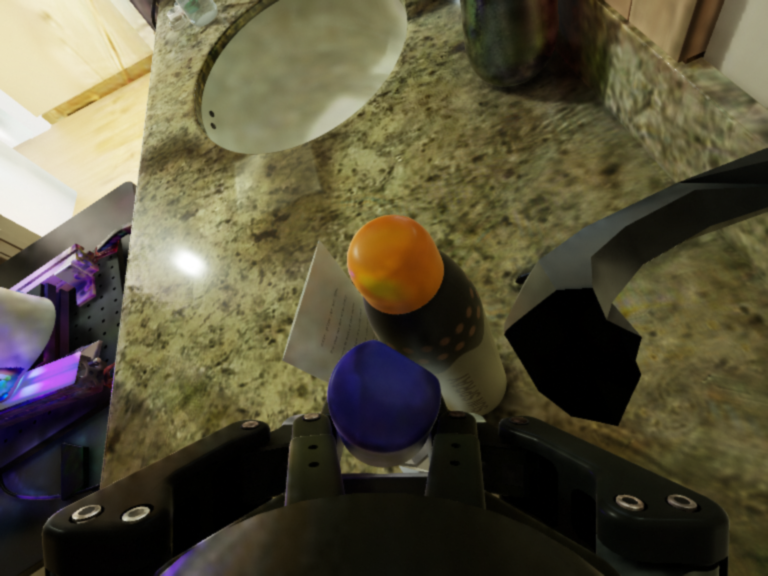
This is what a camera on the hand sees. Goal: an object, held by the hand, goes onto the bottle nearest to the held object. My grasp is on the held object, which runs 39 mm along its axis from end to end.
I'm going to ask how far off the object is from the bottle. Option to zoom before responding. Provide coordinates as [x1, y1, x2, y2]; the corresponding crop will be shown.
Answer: [280, 330, 470, 520]
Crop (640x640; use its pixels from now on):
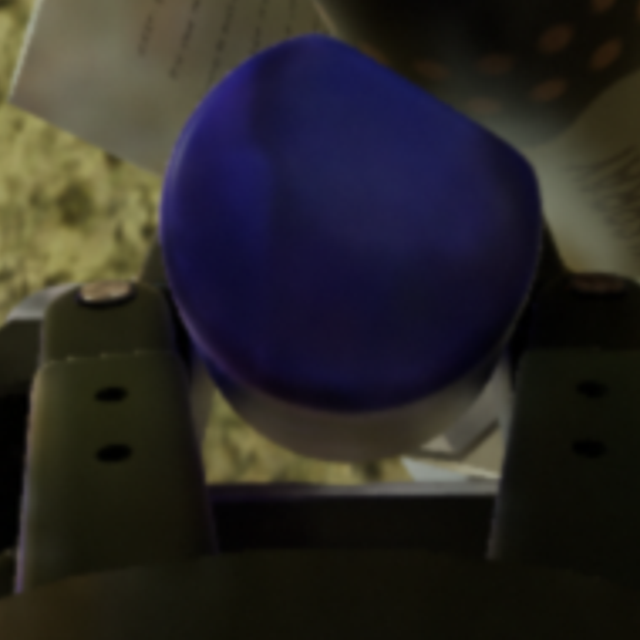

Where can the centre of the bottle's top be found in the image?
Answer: (434, 367)

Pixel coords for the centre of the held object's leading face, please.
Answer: (351, 292)

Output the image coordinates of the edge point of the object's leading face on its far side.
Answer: (217, 212)

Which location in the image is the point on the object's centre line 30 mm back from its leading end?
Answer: (351, 226)

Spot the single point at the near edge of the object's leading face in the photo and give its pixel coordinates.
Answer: (492, 376)

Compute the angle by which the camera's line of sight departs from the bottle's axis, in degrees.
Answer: 17°

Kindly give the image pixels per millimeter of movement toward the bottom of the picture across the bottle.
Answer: 8.0

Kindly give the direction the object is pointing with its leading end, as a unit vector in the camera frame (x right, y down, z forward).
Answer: [0.00, 0.48, 0.88]

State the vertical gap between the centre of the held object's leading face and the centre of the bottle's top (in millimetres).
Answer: 34.3 mm

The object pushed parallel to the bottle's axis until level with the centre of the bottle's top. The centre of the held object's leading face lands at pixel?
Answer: (432, 338)

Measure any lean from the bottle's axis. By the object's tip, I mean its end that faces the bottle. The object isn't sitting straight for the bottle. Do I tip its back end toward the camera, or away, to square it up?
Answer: Away

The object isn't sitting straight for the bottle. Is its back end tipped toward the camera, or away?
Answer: Toward

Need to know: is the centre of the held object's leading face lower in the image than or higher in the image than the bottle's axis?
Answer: Higher

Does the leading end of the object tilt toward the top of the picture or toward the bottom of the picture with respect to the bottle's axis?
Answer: Down

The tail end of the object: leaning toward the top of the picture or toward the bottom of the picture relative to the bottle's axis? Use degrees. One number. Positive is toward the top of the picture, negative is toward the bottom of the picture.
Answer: 9

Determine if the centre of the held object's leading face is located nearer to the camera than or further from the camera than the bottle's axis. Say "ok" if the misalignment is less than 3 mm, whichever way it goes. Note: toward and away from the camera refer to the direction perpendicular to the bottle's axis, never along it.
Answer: ok

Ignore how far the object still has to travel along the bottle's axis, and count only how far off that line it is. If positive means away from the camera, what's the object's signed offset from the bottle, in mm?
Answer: +1.9 mm
